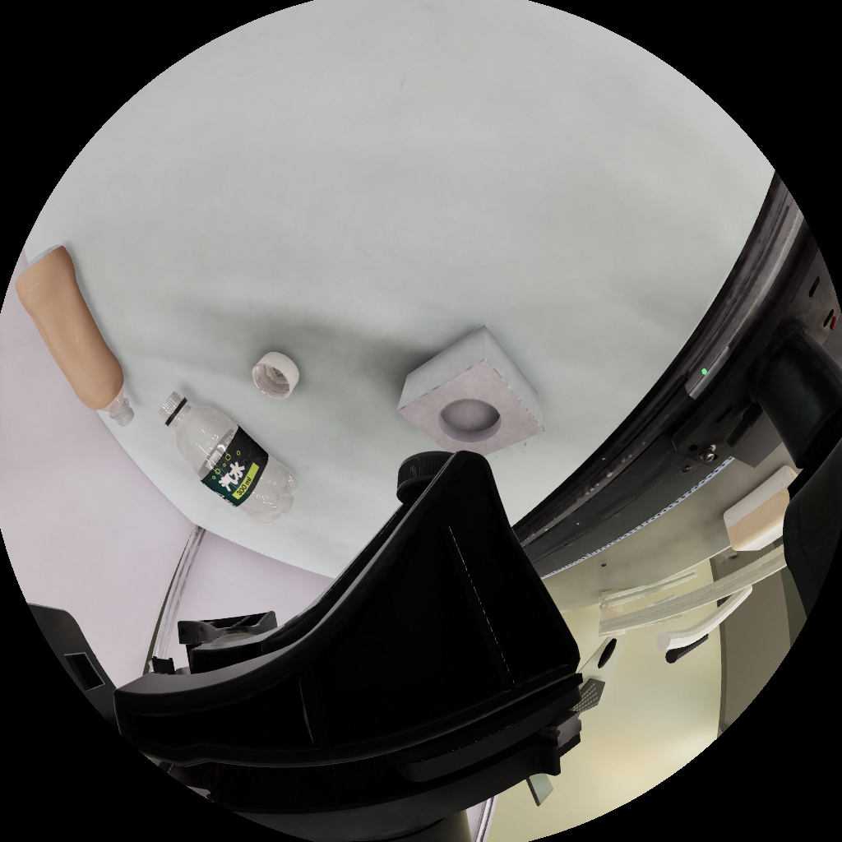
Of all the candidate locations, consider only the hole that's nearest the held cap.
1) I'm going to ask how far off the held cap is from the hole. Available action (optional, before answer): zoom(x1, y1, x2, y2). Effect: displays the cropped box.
zoom(320, 330, 540, 550)
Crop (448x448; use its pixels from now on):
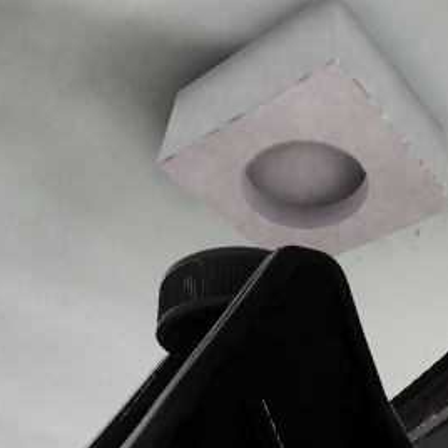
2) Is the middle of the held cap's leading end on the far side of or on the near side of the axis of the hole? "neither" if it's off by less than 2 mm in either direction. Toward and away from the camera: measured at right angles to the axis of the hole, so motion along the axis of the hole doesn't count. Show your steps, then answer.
Leading end at (235, 281), hole at (304, 187)
Gap along the axis ≈ 37.4 mm
Pushed straight in, it lands at (254, 150)
Its miss has a component of 32.2 px to the near side
Scale that way ≈ 2.89 px/mm
Offset = 32.2 / 2.89 = 11.1 mm
So: near side
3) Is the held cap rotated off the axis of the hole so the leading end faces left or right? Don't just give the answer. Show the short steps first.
Leading end at (235, 281)
10 mm back along its center line: (235, 327)
If it were straight, that would be at (228, 324)
The difference has a component of 7.4 px right
At about 5.29 px/mm, that's 7.4 / 5.29 = 1.4 mm
Its rear end leans asin(1.4 / 10) = 8° that way, so its leading end points left
So: left
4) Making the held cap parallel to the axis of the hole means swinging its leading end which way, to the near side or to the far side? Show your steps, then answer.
If it were straight, the held cap would be seen about 56° from end-on
It's seen about 62° from end-on
Its rear end leans 62 - 56 = 6° to the far side, so its leading end points to the near side
So: far side
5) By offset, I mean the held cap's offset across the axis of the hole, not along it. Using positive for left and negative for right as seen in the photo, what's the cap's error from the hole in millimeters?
+13.1 mm
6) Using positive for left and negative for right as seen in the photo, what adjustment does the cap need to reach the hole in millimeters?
-13.1 mm
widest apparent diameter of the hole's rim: 128 px
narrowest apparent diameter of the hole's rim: 88 px
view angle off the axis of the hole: 47°
